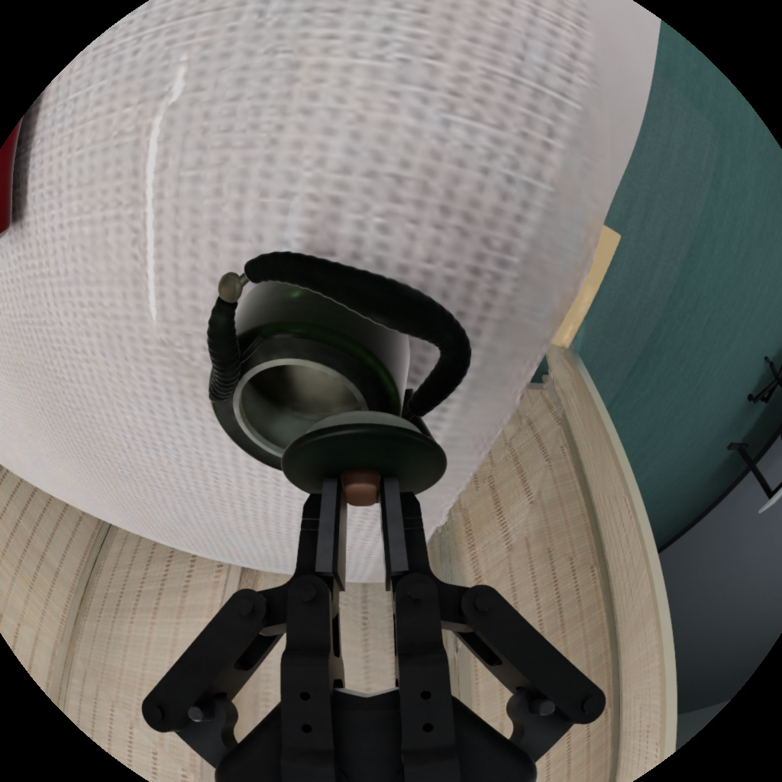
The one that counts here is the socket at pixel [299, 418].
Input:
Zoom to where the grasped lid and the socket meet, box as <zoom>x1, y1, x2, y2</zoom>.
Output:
<zoom>150, 230, 610, 690</zoom>
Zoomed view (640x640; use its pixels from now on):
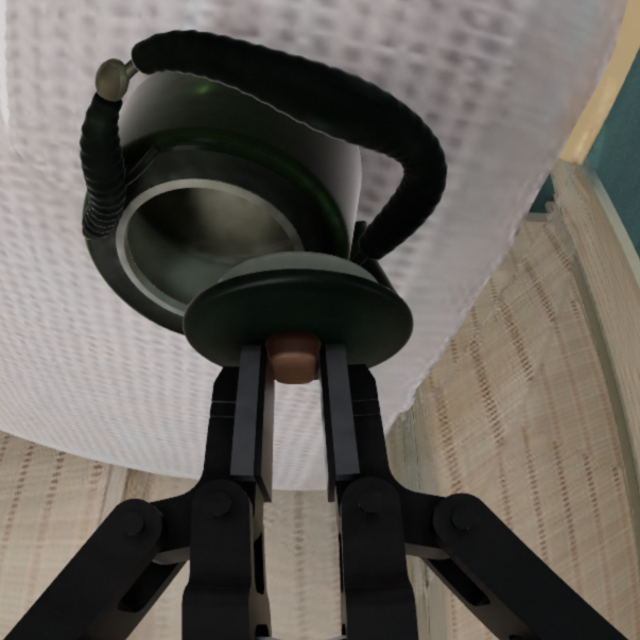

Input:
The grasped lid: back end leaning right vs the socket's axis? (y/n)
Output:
Yes

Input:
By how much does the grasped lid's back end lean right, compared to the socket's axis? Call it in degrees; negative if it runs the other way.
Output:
3.6

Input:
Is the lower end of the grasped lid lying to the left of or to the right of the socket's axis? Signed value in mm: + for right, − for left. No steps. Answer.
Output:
27.5

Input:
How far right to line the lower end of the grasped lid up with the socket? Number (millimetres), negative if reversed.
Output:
-27.5

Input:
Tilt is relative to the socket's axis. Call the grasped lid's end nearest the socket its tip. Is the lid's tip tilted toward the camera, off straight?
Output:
Yes.

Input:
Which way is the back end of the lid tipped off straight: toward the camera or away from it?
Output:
The back end is tipped away from the camera.

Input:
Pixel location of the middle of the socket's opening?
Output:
[208, 262]

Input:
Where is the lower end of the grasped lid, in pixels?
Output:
[297, 299]

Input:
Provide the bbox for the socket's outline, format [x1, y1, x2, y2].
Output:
[125, 188, 297, 319]

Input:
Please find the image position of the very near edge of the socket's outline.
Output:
[212, 188]

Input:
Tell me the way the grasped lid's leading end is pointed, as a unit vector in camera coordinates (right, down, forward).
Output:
[-0.05, -0.76, 0.65]

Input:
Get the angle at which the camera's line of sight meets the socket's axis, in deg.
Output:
45.3

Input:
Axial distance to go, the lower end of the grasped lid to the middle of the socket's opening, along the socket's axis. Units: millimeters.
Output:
11.5 mm

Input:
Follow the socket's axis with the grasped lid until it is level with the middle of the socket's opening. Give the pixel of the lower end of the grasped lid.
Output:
[298, 271]

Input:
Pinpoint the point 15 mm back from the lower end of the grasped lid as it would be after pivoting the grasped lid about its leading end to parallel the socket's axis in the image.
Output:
[296, 342]

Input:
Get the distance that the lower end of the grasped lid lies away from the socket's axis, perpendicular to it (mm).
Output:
27.6
